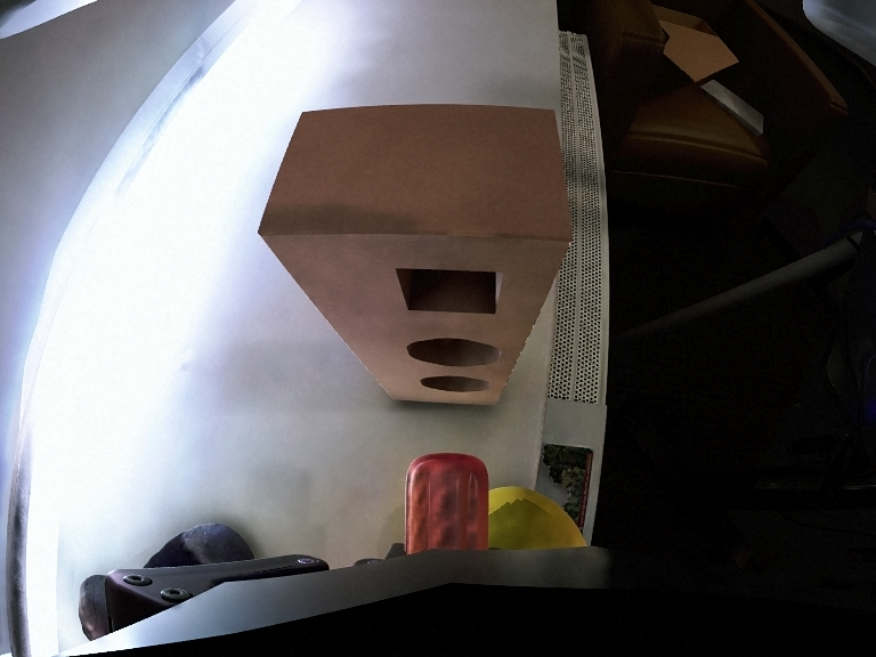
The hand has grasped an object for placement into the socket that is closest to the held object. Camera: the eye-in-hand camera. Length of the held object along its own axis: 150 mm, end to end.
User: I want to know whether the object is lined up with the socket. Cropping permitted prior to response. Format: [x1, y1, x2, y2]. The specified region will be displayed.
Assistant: [270, 327, 600, 657]
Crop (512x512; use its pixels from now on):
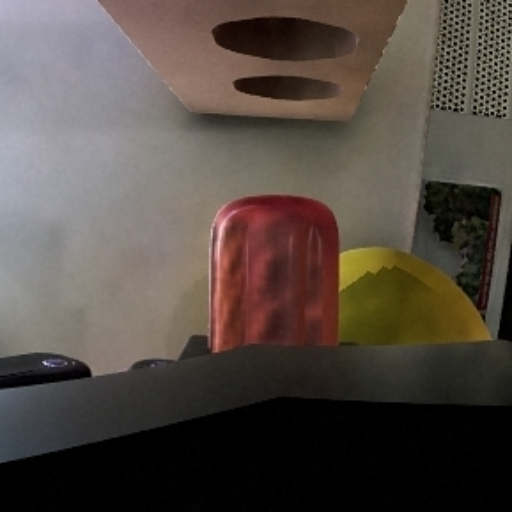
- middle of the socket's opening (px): [285, 41]
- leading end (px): [275, 195]
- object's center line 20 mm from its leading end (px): [275, 283]
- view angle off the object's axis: 87°
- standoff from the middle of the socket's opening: 34 mm
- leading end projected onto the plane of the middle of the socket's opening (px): [285, 48]
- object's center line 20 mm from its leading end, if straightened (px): [269, 282]

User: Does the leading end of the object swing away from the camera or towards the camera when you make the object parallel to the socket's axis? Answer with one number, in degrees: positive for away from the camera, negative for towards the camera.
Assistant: 0

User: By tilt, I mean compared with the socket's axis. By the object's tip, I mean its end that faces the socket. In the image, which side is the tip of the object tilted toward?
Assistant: Left

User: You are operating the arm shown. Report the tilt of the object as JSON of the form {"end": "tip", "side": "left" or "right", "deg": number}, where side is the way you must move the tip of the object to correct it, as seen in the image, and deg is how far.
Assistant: {"end": "tip", "side": "right", "deg": 3}

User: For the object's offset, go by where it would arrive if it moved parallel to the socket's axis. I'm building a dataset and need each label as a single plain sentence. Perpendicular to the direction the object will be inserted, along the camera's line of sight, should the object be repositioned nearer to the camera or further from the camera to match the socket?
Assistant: It should be repositioned nearer to the camera.
